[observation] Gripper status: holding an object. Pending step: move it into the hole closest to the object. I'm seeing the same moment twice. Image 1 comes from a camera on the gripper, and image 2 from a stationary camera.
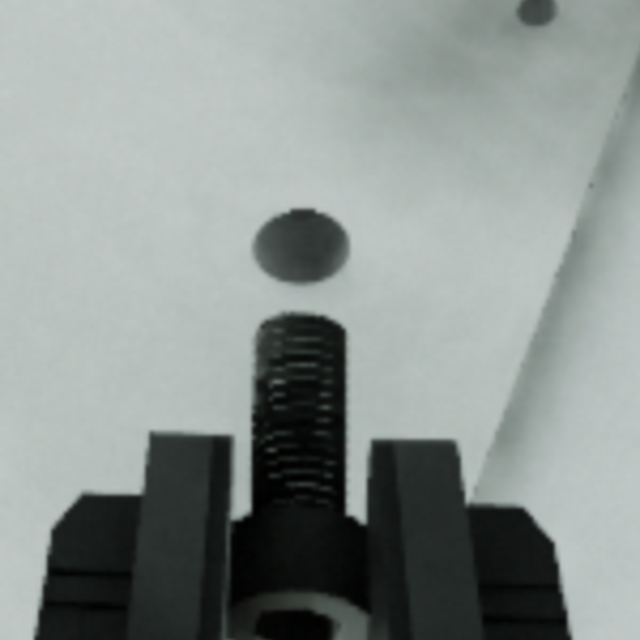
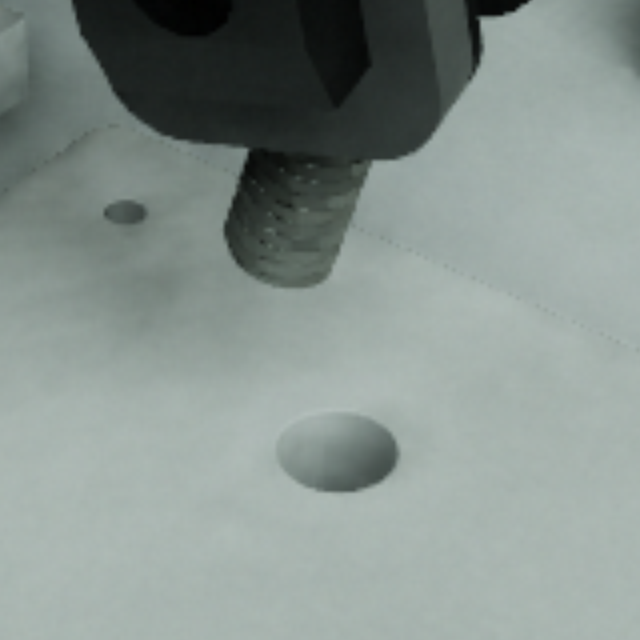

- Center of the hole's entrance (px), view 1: (301, 248)
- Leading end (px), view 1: (300, 333)
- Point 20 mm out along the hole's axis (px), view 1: (305, 401)
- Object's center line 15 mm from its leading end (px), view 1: (298, 487)
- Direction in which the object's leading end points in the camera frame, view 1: [0.06, -0.82, 0.57]
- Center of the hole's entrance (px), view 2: (336, 449)
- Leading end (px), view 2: (278, 247)
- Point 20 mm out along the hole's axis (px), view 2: (348, 224)
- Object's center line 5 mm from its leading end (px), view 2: (296, 195)
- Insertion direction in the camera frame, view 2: [-0.06, 0.79, 0.61]
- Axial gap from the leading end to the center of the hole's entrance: 17 mm
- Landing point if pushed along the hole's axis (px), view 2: (272, 434)
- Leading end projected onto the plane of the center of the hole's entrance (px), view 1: (298, 207)
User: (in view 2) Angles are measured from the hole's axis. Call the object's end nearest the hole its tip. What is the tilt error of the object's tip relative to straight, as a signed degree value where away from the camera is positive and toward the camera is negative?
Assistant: +6°
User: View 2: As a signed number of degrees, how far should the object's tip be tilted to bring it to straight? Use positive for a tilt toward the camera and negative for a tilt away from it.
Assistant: +6°
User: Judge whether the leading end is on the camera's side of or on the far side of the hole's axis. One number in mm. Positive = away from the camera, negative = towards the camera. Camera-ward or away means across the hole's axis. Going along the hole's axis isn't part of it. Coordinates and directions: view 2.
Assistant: 1
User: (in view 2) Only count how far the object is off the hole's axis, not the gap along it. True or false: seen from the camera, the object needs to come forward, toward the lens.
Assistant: True
